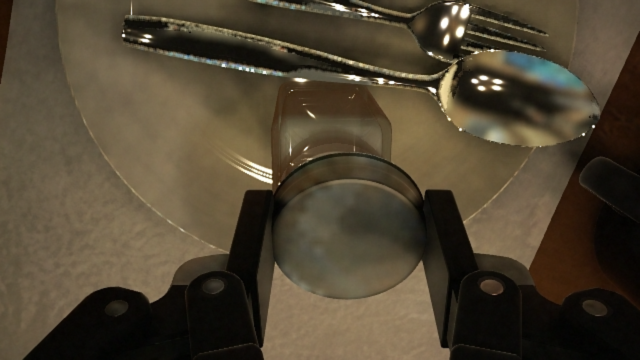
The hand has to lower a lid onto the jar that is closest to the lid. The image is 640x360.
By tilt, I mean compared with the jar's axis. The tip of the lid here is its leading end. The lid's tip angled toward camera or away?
toward
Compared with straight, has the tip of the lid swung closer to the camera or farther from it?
closer
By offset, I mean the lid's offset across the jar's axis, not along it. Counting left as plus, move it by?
2.5 mm
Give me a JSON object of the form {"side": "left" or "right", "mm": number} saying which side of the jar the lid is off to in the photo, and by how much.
{"side": "right", "mm": 2.5}
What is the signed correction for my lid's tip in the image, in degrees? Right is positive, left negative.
-5°
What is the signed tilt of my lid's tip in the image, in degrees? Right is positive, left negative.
5°
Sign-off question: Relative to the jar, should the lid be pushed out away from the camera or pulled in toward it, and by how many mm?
Out away from the camera, 1.9 mm
